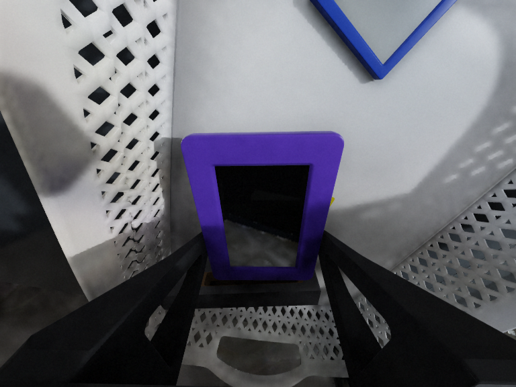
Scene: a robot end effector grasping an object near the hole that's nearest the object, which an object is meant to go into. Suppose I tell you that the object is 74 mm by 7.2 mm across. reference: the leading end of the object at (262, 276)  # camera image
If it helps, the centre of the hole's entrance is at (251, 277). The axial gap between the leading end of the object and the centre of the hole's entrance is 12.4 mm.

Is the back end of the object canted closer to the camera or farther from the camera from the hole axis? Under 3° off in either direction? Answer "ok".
ok
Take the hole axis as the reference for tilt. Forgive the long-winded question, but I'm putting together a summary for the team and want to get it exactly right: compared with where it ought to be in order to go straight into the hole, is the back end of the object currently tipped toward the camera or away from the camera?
Away
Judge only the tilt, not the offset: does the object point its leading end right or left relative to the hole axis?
left
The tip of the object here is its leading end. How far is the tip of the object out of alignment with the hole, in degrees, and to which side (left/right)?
4 degrees, left
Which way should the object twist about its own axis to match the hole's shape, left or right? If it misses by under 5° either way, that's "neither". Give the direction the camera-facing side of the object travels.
neither
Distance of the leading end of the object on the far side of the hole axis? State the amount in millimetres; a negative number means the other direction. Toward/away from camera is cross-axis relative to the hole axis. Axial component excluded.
-8.7
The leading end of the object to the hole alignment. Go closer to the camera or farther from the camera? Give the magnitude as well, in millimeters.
farther, 8.7 mm
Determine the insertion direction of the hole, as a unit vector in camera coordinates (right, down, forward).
[0.08, 0.83, 0.55]
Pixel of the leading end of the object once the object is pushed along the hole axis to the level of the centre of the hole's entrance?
(263, 285)
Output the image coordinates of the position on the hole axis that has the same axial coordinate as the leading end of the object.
(249, 268)
